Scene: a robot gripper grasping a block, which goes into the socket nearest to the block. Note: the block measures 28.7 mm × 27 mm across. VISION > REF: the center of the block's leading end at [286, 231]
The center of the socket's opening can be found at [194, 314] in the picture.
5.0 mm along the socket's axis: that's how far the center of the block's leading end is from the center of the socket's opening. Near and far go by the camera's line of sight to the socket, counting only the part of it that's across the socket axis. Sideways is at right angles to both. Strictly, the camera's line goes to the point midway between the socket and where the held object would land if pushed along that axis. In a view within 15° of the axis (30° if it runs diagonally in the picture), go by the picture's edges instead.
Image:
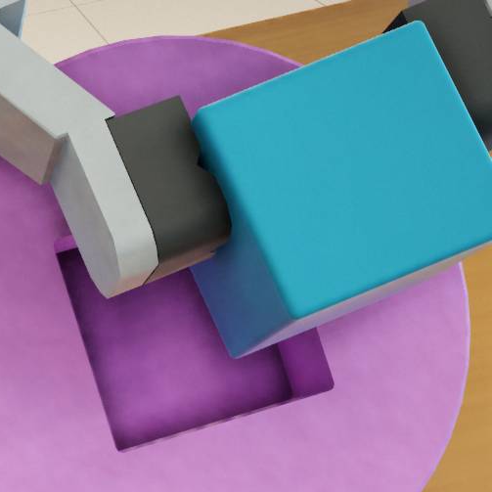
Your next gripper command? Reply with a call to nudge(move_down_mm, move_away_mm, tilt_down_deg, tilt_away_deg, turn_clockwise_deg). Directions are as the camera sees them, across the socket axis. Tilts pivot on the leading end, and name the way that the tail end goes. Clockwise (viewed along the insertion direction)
nudge(4.5, -15.0, 5, 5, 6)

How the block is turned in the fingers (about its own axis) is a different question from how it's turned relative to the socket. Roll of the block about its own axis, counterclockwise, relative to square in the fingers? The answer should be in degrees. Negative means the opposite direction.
1
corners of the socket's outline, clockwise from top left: [51, 240], [268, 179], [336, 388], [118, 454]
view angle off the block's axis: 22°
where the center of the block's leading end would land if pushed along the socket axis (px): [271, 239]
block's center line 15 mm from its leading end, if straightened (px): [335, 205]
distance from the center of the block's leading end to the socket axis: 15.7 mm
